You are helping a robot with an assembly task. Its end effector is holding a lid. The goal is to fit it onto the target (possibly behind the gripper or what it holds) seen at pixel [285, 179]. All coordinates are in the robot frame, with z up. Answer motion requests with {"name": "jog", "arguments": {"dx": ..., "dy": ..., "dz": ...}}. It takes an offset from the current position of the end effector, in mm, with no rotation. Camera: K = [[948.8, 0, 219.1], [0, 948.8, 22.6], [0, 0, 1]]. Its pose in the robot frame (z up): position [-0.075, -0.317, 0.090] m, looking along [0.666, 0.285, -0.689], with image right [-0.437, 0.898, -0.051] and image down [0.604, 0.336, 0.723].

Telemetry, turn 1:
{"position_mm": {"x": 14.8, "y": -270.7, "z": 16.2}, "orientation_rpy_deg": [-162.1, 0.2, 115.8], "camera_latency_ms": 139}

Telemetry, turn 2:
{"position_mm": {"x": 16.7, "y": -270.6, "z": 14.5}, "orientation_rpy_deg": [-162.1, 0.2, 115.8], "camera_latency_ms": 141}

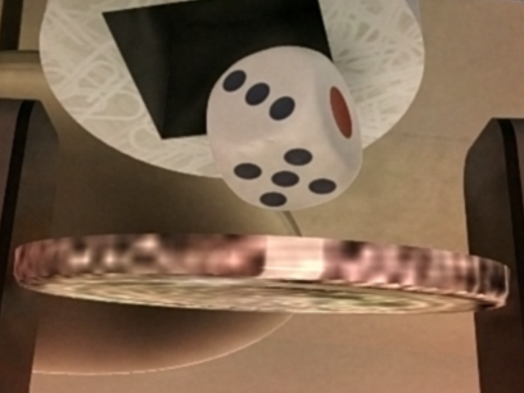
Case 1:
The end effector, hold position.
{"name": "jog", "arguments": {"dx": 0.0, "dy": 0.0, "dz": 0.0}}
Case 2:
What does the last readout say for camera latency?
141 ms
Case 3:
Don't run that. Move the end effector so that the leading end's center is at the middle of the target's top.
{"name": "jog", "arguments": {"dx": 1.3, "dy": 4.4, "dz": -15.2}}
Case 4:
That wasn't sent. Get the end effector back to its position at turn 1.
{"name": "jog", "arguments": {"dx": -1.9, "dy": -0.1, "dz": 1.7}}
